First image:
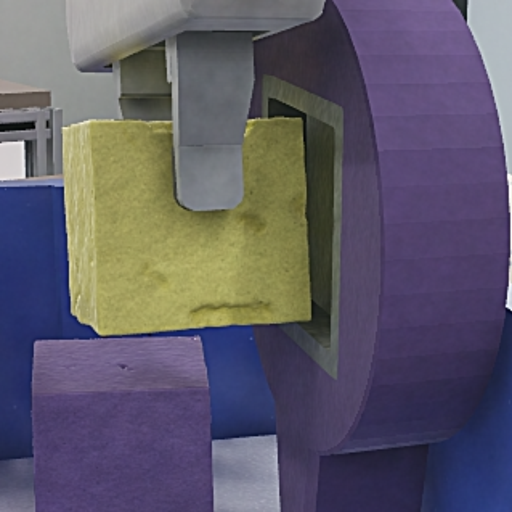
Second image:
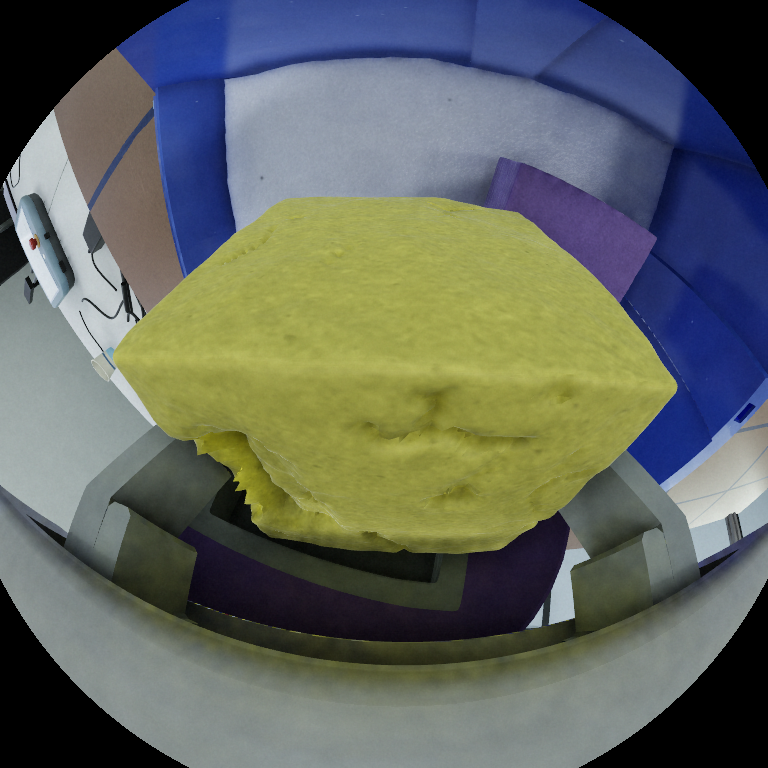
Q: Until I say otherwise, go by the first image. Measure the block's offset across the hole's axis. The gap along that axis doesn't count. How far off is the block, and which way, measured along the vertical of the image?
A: 1.1 mm toward the top

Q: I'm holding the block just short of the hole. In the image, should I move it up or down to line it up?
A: down

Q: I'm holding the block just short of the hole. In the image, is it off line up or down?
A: up

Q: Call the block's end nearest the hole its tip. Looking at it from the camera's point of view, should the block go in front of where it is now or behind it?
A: front

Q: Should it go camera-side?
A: Yes.
